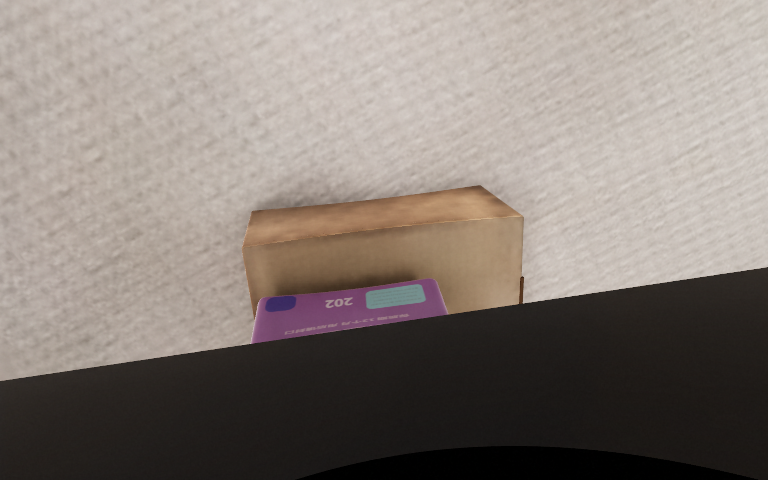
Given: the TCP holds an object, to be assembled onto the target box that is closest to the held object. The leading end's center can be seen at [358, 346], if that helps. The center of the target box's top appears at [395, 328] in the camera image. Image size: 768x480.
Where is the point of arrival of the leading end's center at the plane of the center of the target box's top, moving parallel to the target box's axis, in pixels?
[356, 335]

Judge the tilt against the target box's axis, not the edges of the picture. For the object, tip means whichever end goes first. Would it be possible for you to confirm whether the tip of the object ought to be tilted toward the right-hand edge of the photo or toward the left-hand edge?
It ought to be tilted toward the left-hand edge.

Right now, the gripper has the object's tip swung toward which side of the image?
Right

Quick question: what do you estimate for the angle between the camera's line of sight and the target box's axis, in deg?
31.3°

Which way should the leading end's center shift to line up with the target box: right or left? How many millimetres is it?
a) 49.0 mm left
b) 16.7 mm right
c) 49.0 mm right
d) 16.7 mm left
b

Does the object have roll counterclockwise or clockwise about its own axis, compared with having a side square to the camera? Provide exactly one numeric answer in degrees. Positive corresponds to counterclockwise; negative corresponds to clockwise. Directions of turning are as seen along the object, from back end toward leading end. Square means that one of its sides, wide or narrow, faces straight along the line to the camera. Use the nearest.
6.0

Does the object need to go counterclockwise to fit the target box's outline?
No

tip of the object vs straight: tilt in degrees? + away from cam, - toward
-3.6°

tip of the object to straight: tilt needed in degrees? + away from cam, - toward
+3.6°

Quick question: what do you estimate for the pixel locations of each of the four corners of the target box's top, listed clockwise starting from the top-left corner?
[240, 244], [527, 213], [521, 396], [273, 433]

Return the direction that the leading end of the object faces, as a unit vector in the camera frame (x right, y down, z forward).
[-0.08, -0.42, 0.91]
